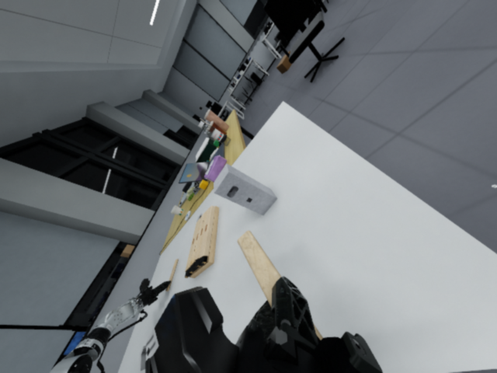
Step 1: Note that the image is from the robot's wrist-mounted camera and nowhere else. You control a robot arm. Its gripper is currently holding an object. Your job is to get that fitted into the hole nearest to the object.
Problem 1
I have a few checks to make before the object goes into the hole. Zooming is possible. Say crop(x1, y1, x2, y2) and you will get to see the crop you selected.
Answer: crop(150, 140, 340, 330)
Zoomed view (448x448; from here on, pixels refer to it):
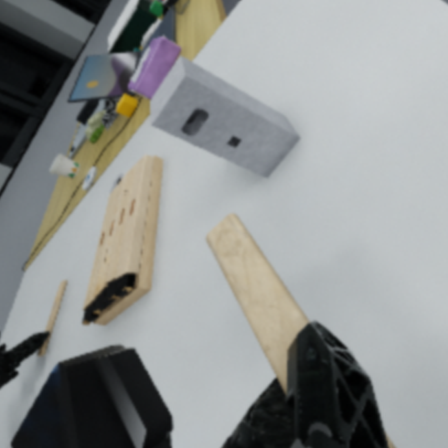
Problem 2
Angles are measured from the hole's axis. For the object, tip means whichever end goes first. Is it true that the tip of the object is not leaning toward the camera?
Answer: Yes
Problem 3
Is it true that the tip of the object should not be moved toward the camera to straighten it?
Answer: No
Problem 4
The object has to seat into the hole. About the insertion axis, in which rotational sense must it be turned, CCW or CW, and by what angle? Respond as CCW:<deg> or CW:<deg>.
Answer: CCW:20
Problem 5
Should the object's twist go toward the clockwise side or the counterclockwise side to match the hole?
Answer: counterclockwise
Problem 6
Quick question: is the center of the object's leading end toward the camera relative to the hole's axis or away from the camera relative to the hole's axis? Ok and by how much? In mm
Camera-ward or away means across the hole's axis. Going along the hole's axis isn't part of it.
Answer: 0.3 mm away
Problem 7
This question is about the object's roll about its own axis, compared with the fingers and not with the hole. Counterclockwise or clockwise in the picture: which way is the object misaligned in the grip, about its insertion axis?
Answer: clockwise
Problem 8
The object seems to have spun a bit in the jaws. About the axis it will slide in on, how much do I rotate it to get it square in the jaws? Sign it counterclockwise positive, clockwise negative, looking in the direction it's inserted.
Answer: 20°
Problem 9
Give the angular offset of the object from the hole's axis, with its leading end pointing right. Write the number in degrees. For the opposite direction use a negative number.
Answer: -12
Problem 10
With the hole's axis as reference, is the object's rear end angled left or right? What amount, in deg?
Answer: 12° right
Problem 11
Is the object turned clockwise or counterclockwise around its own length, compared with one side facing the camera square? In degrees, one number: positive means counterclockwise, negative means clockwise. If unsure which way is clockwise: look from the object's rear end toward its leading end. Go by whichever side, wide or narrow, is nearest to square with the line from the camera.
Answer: 14
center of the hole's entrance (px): (195, 122)
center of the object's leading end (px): (221, 227)
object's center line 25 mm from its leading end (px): (238, 255)
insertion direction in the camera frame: [-0.22, -0.47, 0.85]
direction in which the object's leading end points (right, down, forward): [-0.41, -0.38, 0.83]
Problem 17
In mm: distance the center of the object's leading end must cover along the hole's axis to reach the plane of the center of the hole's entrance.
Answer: Unclear from this far: probably 99 to 134 mm. A closer look would help.
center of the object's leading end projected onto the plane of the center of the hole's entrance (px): (194, 123)
